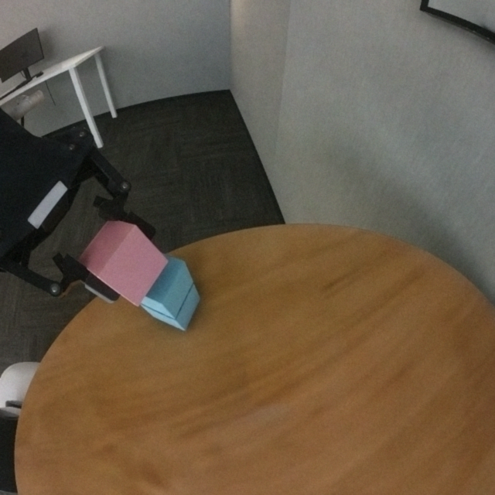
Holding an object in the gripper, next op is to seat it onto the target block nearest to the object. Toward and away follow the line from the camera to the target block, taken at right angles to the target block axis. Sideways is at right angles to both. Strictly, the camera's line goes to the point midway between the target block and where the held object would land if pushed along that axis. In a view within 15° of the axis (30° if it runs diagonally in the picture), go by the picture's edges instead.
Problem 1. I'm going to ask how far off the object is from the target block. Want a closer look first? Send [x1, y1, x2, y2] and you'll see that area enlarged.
[60, 220, 190, 350]
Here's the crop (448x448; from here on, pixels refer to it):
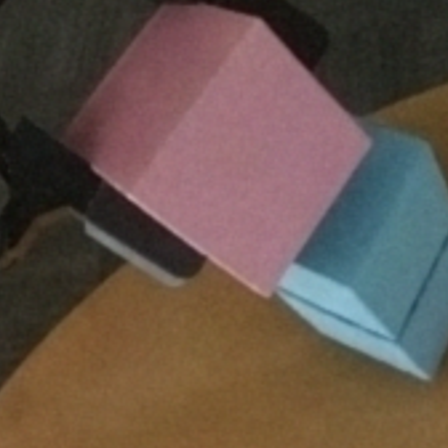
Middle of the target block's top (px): [317, 182]
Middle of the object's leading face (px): [271, 192]
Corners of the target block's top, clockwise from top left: [293, 88], [430, 140], [349, 291], [209, 224]
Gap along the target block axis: 7.2 mm
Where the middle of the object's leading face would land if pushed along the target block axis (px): [286, 210]
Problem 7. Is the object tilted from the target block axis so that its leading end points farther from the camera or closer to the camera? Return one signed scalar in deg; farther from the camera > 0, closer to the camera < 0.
-18
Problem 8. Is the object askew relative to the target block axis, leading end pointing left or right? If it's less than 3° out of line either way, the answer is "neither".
Right
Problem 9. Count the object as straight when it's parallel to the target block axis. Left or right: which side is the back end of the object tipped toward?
Left
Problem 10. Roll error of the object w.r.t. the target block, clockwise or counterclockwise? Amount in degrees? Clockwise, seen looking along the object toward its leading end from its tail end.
7° clockwise
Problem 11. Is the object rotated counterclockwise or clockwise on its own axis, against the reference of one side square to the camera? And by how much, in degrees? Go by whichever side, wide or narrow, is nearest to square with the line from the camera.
8° counterclockwise
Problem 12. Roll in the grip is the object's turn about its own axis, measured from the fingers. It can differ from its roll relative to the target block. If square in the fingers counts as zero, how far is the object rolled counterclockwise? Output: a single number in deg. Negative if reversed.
-8
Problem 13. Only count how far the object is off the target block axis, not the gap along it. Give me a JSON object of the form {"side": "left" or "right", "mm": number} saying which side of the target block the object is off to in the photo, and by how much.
{"side": "left", "mm": 7.4}
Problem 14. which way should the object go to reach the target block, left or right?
right
